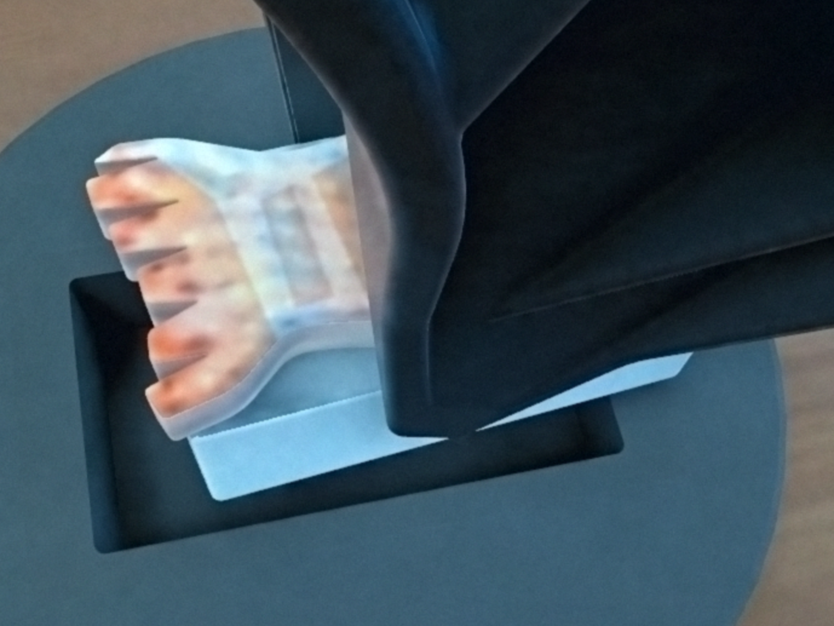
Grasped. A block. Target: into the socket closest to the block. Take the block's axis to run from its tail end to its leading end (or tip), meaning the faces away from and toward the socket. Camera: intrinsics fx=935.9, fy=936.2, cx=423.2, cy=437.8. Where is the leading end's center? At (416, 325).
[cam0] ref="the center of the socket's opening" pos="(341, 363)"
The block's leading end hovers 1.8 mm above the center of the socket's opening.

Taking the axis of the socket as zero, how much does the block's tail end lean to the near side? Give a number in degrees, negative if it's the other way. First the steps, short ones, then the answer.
Leading end at (416, 325)
10 mm back along its center line: (421, 288)
If it were straight, that would be at (420, 290)
The difference has a component of 1.3 px to the far side
At about 6.52 px/mm, that's 1.3 / 6.52 = 0.2 mm
Its tail end leans asin(0.2 / 10) = 1° that way, so its leading end points to the near side
So: -1

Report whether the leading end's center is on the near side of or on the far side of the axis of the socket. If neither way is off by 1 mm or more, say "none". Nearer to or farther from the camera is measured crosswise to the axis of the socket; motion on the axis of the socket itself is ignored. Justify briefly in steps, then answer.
Leading end at (416, 325), socket at (341, 363)
Gap along the axis ≈ 1.8 mm
Pushed straight in, it lands at (416, 331)
Its miss has a component of 33.2 px to the far side
Scale that way ≈ 6.22 px/mm
Offset = 33.2 / 6.22 = 5.3 mm
So: far side

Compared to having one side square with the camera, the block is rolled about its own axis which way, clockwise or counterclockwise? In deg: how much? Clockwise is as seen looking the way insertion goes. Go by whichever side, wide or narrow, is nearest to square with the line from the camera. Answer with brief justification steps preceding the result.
Across its leading end, its midline runs from (183, 384) to (629, 272)
Square to the camera, that would run from (182, 294) to (648, 356)
So it's rolled about 24° counterclockwise
So: counterclockwise, 24°

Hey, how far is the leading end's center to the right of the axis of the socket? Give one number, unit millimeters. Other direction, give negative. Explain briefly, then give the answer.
Leading end at (416, 325), socket at (341, 363)
Gap along the axis ≈ 1.8 mm
Pushed straight in, it lands at (416, 331)
Its miss has a component of 74.5 px right
Scale that way ≈ 6.96 px/mm
Offset = 74.5 / 6.96 = 10.7 mm
So: +10.7

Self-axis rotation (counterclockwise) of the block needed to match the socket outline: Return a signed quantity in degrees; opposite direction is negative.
-5

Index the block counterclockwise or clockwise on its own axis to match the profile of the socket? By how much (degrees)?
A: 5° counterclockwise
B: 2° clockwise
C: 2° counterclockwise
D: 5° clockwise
D
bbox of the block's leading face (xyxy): [155, 176, 679, 506]
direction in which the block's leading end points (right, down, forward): [-0.07, 0.39, 0.92]
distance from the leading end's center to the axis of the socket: 12.0 mm
